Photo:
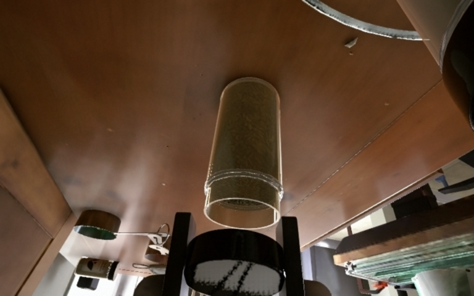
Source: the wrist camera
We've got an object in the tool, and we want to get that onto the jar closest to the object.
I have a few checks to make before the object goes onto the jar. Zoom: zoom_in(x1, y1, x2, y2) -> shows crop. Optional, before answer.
zoom_in(180, 156, 320, 296)
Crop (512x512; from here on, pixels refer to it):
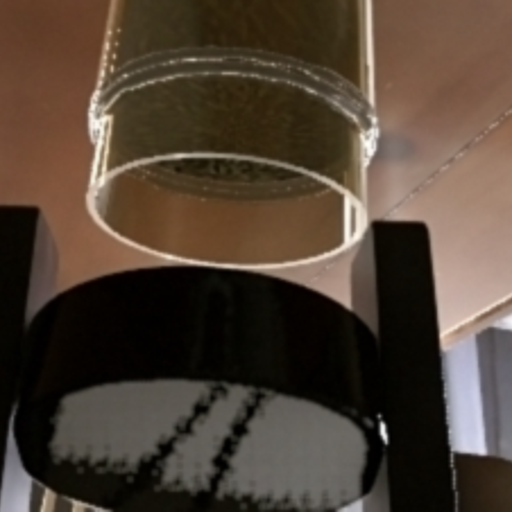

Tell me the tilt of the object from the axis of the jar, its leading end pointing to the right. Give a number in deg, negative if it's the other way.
-1

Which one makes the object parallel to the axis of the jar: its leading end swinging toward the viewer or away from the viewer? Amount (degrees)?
Toward, 11°

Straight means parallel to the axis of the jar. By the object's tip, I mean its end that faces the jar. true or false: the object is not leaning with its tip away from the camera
false

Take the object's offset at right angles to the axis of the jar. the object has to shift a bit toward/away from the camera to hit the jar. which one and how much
away, 2 mm

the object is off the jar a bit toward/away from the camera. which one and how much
toward, 2 mm
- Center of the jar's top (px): (225, 217)
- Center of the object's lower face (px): (202, 359)
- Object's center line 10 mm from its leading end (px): (198, 441)
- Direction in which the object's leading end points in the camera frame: [0.05, -0.66, 0.75]
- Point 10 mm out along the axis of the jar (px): (220, 287)

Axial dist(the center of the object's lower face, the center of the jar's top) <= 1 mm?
No
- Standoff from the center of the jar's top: 2.0 cm
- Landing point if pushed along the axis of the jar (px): (214, 211)
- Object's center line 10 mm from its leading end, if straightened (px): (195, 445)
